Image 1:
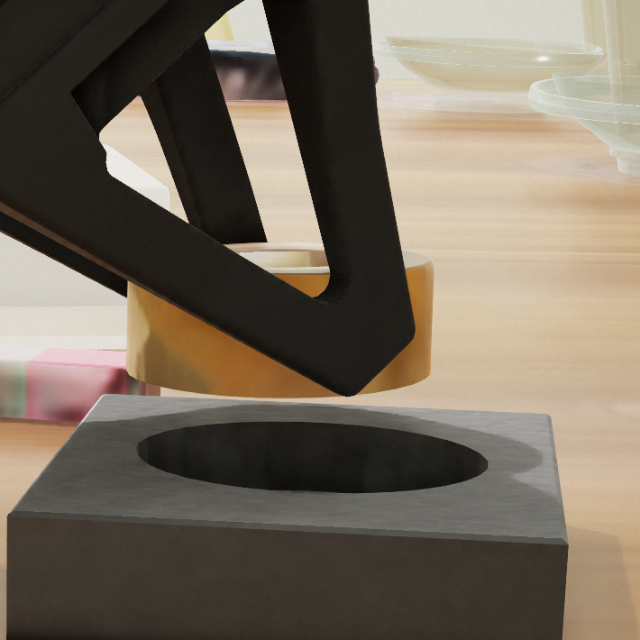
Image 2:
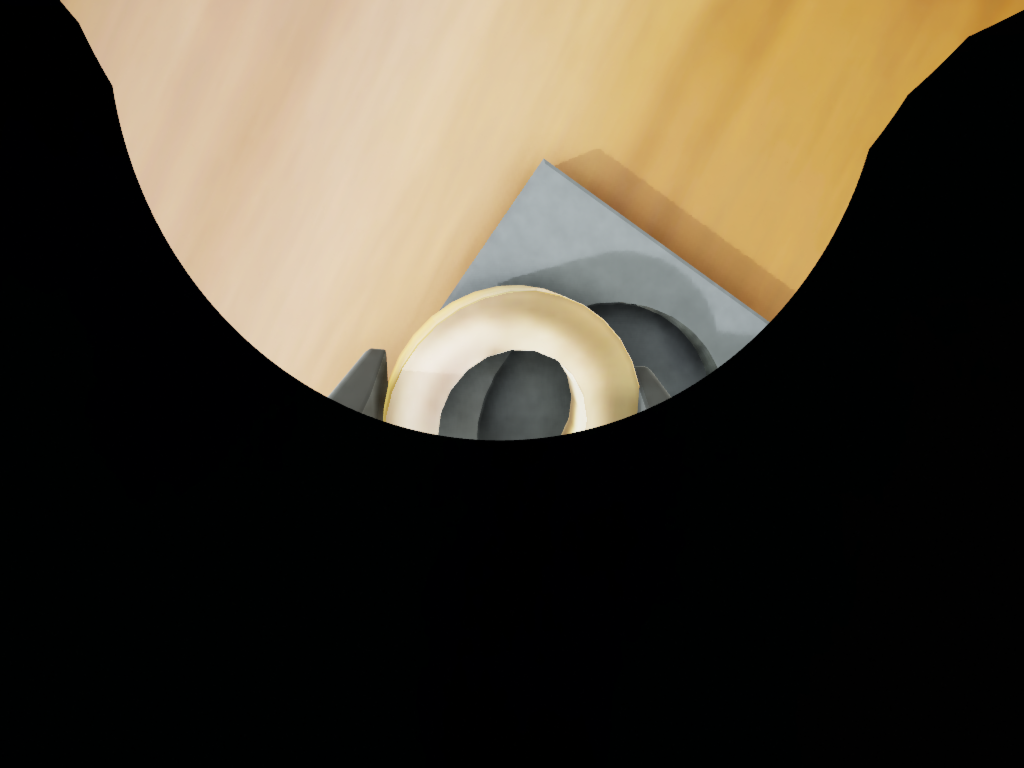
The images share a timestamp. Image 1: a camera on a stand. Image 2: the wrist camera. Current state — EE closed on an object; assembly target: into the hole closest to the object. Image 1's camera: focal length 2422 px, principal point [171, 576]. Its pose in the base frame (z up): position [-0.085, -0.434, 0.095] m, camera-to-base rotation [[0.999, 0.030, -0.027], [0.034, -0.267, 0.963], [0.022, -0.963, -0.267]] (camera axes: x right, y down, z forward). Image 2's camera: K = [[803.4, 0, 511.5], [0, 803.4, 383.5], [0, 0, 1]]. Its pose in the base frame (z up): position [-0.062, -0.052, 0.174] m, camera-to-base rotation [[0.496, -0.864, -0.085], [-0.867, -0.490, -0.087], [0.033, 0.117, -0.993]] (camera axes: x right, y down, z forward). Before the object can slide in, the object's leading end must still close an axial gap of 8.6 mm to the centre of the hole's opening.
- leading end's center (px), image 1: [277, 370]
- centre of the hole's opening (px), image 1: [310, 454]
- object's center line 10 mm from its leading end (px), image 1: [277, 306]
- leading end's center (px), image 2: [501, 407]
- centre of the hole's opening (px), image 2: [601, 428]
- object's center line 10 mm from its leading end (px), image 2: [502, 417]
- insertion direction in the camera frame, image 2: [-0.03, -0.12, 0.99]
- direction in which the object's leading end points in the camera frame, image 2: [-0.03, -0.15, 0.99]
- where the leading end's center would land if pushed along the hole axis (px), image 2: [500, 400]
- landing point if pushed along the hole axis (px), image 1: [275, 425]

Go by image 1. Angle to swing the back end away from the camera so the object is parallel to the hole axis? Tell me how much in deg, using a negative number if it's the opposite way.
1

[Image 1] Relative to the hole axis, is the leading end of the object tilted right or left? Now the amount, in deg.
2 deg right

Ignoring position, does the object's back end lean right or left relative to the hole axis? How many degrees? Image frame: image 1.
2 deg left

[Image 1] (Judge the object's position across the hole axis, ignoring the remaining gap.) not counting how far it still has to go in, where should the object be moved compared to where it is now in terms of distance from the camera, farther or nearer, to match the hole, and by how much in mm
nearer, 20 mm

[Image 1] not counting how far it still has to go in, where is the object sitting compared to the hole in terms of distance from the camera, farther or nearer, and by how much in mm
farther, 20 mm
